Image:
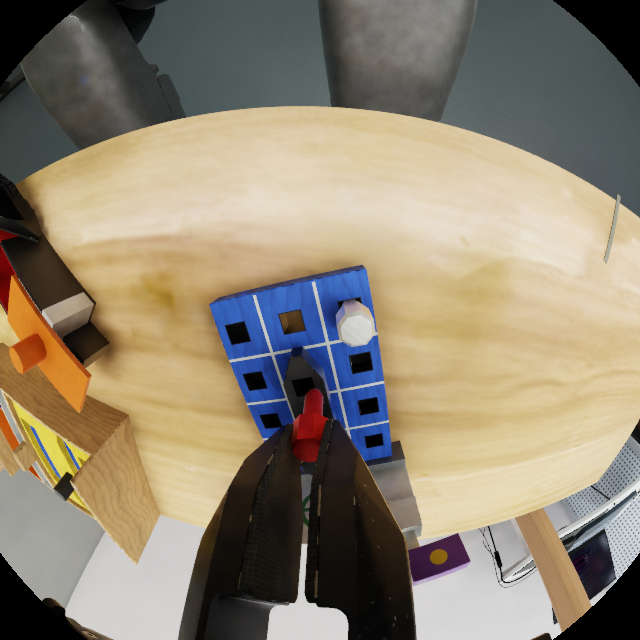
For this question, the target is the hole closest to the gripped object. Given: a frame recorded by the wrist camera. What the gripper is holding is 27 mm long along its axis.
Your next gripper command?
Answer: Tilt the gripped object's back end 6 degrees nearer to the camera, pivoting on its leading end. Shift the gripped object 4 mm to the left. Then push it straight in.
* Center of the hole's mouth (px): [304, 387]
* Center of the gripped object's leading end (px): [314, 392]
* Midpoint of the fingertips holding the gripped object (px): [312, 426]
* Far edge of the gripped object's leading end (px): [313, 397]
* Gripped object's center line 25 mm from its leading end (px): [310, 447]
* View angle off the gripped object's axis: 41 degrees
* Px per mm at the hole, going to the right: 2.7
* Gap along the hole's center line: 3 mm
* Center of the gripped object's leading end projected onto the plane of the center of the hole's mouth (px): [314, 387]
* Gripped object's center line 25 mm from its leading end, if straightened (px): [310, 442]
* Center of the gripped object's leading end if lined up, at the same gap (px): [303, 391]
